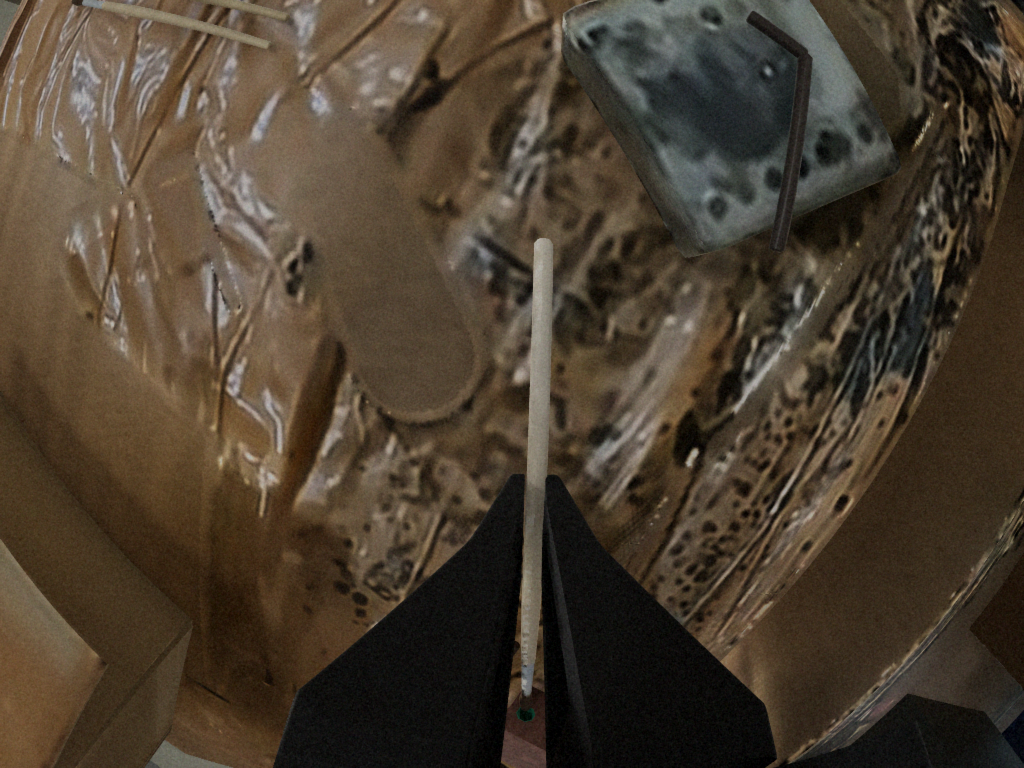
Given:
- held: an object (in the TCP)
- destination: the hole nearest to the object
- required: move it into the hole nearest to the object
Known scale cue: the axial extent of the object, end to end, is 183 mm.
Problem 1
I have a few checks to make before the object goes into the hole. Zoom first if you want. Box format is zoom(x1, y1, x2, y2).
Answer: zoom(480, 668, 580, 768)
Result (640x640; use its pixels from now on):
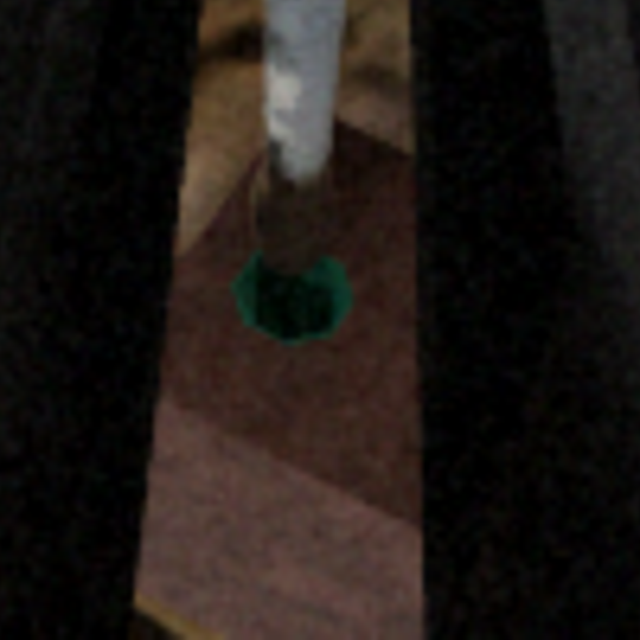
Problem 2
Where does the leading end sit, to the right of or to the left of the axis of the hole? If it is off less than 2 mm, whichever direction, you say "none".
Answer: none
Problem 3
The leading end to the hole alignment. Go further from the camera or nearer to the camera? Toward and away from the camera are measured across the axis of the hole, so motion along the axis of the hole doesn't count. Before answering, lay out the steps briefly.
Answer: Leading end at [291, 248], hole at [293, 293]
Gap along the axis ≈ 1.5 mm
Pushed straight in, it lands at [290, 257]
Its miss has a component of 36.3 px further from the camera
Scale that way ≈ 12.8 px/mm
Offset = 36.3 / 12.8 = 2.8 mm
So: Nearer
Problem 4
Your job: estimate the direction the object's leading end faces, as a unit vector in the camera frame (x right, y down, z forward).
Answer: [0.00, 0.88, 0.47]
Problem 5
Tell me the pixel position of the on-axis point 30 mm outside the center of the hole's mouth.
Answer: [313, 101]
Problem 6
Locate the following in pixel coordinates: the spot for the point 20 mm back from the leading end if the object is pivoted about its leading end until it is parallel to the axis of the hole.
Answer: [304, 122]
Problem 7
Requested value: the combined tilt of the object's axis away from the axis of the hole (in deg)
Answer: 2
